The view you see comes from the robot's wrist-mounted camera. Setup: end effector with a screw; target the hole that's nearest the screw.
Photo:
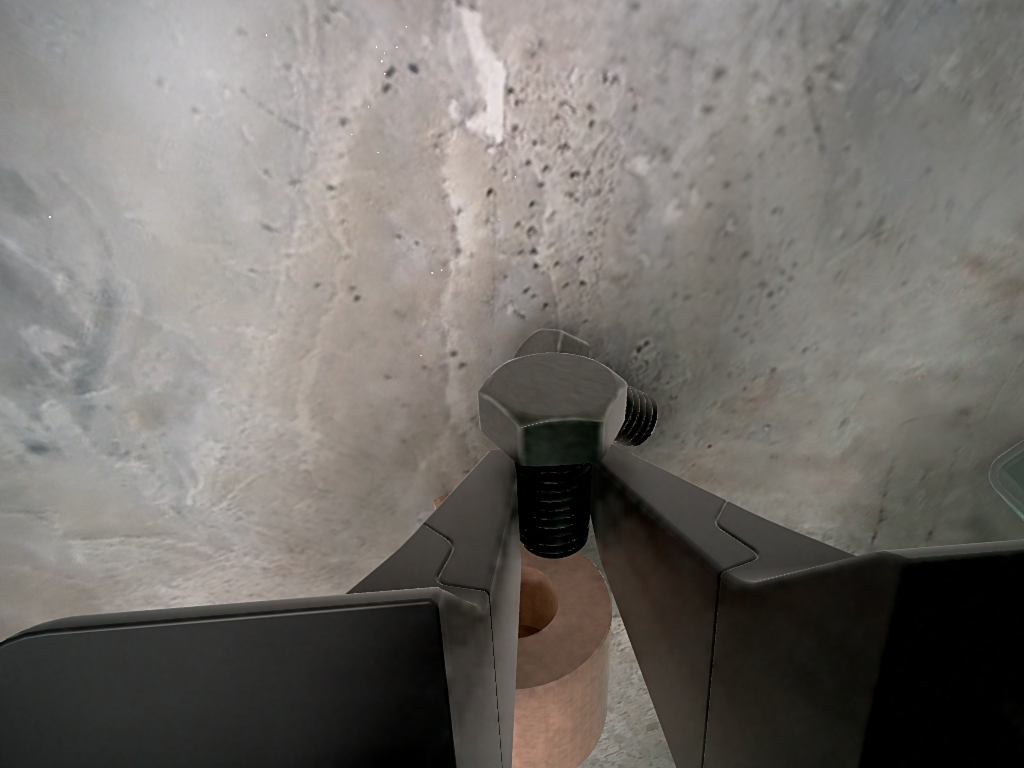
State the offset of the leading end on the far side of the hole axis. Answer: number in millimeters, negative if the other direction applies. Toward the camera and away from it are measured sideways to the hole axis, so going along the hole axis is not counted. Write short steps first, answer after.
Leading end at (553, 535), hole at (513, 599)
Gap along the axis ≈ 22.0 mm
Pushed straight in, it lands at (554, 613)
Its miss has a component of 15.8 px nearer to the camera
Scale that way ≈ 3.88 px/mm
Offset = 15.8 / 3.88 = 4.1 mm
=> -4.1
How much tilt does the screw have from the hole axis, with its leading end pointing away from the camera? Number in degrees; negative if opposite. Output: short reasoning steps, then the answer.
Leading end at (553, 535)
30 mm back along its center line: (554, 401)
If it were straight, that would be at (551, 400)
The difference has a component of 1.3 px nearer to the camera
At about 3.15 px/mm, that's 1.3 / 3.15 = 0.4 mm
Its rear end leans asin(0.4 / 30) = 1° that way, so its leading end points further from the camera
=> 1
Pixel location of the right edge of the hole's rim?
(559, 598)
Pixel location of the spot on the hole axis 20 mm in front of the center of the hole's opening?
(509, 529)
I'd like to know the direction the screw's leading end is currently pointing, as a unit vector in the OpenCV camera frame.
[0.03, 0.86, 0.50]
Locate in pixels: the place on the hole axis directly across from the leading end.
(508, 522)
